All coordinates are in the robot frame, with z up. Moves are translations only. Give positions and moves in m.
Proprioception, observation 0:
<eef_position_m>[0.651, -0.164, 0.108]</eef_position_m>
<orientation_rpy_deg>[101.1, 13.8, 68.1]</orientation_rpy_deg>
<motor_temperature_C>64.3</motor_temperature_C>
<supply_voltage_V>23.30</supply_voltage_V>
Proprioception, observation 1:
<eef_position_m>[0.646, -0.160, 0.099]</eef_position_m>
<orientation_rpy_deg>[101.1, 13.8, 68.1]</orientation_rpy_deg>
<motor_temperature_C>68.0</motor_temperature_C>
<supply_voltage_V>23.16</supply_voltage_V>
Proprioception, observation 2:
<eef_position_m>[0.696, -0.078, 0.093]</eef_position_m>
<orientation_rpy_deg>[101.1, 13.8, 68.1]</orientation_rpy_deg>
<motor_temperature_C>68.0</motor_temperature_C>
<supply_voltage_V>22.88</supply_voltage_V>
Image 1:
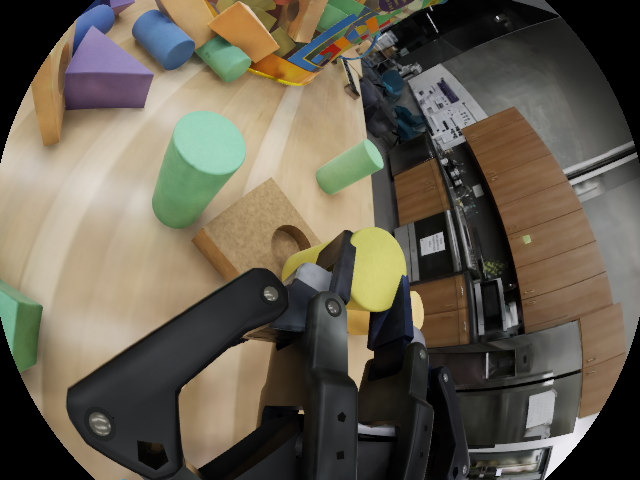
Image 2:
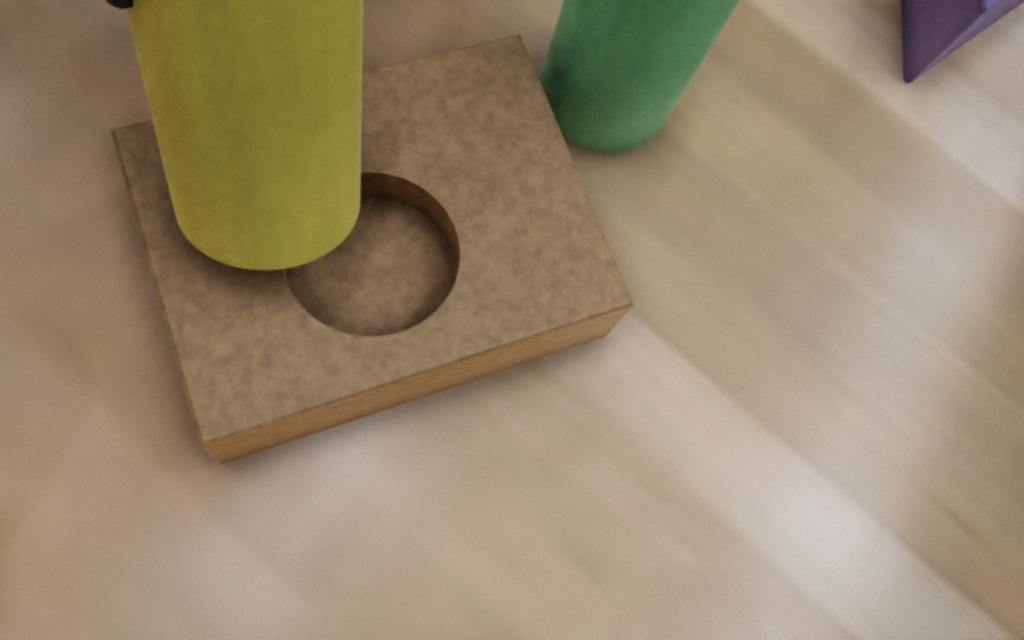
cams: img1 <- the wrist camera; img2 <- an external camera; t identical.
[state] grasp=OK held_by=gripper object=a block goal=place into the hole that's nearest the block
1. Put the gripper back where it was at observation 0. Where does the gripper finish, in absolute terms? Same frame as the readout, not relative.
[0.651, -0.164, 0.108]
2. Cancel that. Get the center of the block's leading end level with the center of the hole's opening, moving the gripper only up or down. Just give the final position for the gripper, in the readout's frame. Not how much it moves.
[0.696, -0.078, 0.085]
